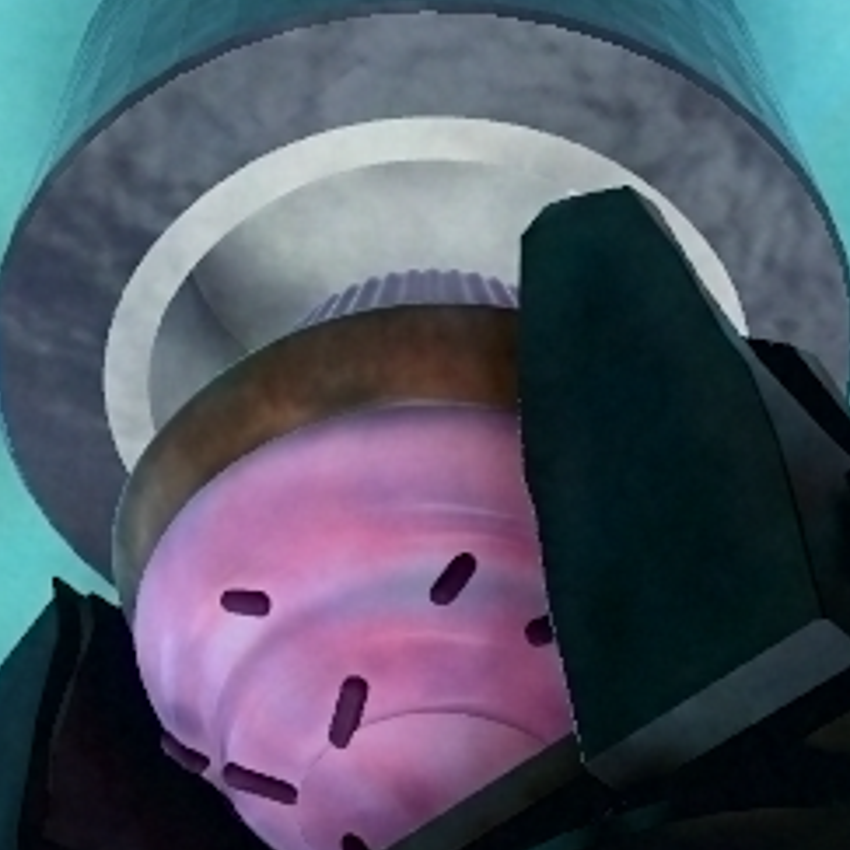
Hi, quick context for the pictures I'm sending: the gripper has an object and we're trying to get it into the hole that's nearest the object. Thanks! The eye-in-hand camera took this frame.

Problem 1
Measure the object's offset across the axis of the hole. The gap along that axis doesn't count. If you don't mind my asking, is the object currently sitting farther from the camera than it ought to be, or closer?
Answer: closer

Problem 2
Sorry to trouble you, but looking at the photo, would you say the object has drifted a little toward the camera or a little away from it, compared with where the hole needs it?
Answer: toward

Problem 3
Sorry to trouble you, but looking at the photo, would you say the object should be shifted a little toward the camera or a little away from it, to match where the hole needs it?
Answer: away
